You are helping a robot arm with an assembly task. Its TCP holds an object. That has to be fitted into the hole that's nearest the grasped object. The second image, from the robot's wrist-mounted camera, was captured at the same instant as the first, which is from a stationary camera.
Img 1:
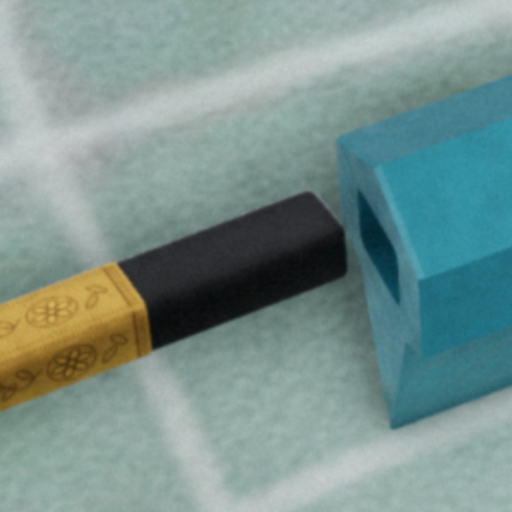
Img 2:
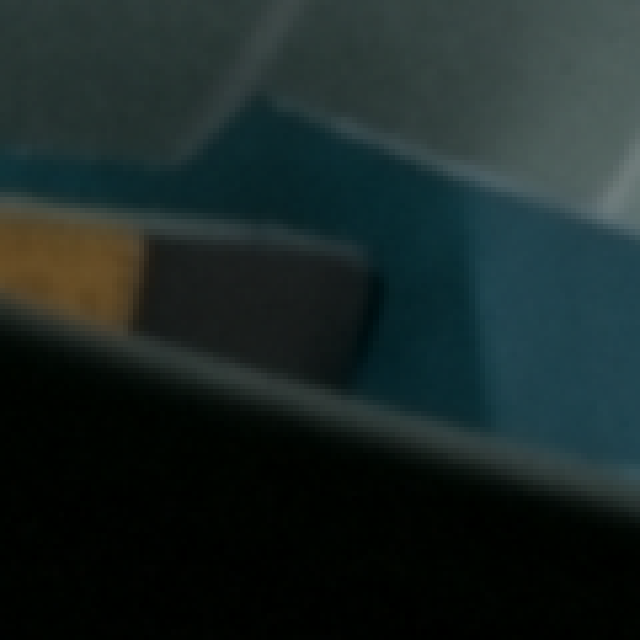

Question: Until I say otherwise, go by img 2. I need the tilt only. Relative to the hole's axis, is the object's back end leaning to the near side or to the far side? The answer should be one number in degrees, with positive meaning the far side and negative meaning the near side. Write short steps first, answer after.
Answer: If it were straight, the object would be seen about 28° from end-on
It's seen about 26° from end-on
Its back end leans 28 - 26 = 2° to the near side, so its leading end points to the far side
Final answer: -2
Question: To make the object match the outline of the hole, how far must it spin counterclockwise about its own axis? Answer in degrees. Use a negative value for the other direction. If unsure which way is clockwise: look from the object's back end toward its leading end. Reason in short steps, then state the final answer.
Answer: Across its leading end, its midline runs from [281, 408] to [315, 237]
Matched to the hole, that would run from [270, 404] to [326, 240]
So it's rolled about 8° counterclockwise
Final answer: -8
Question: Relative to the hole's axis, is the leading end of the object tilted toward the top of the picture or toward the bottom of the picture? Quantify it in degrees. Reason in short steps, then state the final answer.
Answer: Leading end at [298, 322]
10 mm back along its center line: [170, 316]
If it were straight, that would be at [164, 291]
The difference has a component of 23.0 px toward the bottom of the picture
At about 29.28 px/mm, that's 23.0 / 29.28 = 0.8 mm
Its back end leans asin(0.8 / 10) = 5° that way, so its leading end points toward the top of the picture
Final answer: Up, 5 deg
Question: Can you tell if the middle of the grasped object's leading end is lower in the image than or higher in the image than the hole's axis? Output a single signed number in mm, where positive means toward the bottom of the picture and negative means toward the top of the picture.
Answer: -1.0
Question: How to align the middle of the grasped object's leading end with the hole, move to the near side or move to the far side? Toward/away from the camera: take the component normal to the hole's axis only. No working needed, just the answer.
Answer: Far side
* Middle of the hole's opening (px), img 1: [378, 247]
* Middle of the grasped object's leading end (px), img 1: [333, 230]
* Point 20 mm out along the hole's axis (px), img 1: [152, 329]
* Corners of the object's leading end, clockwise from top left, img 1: [313, 183], [348, 226], [353, 278], [318, 234]
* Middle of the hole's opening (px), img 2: [276, 344]
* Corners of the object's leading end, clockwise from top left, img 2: [250, 221], [381, 252], [347, 425], [216, 391]
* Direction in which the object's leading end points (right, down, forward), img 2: [0.48, 0.16, 0.86]
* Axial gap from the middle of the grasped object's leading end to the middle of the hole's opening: 3.4 mm
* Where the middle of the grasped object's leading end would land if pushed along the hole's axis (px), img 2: [339, 332]
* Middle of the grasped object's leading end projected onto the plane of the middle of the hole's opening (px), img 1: [370, 217]
